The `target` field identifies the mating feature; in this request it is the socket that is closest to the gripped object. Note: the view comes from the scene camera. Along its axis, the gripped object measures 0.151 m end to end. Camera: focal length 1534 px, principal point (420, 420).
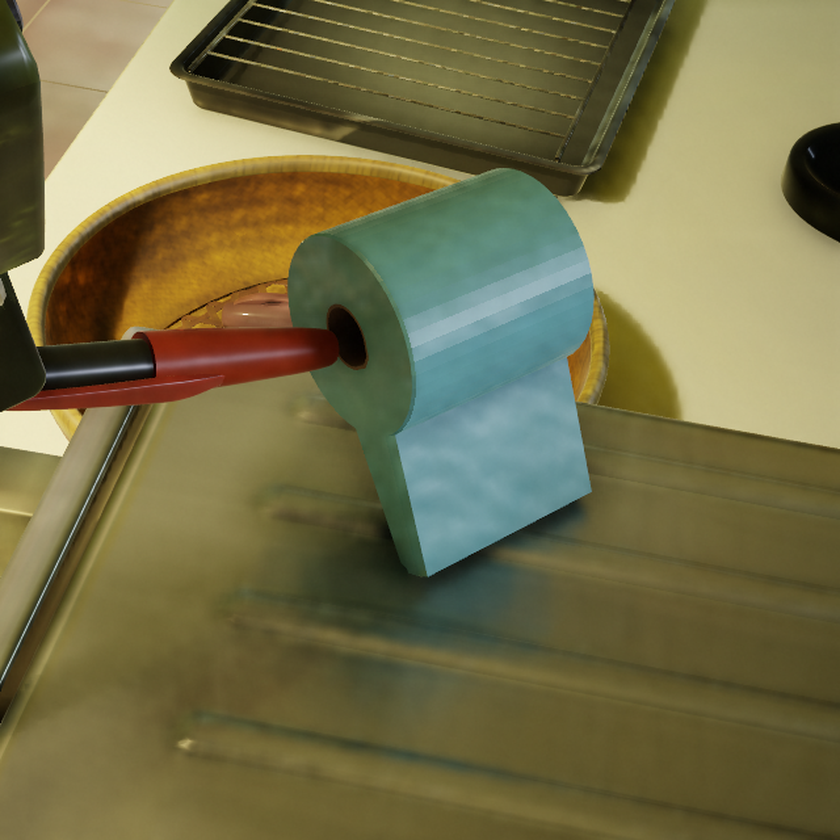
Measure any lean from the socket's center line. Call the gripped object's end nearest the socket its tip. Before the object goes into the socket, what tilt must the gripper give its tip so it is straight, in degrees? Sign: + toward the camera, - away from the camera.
+5°
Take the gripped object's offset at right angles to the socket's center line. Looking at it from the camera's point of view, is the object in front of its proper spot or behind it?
behind
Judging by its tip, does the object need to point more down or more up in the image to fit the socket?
up
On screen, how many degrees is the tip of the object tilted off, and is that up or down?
15°, down
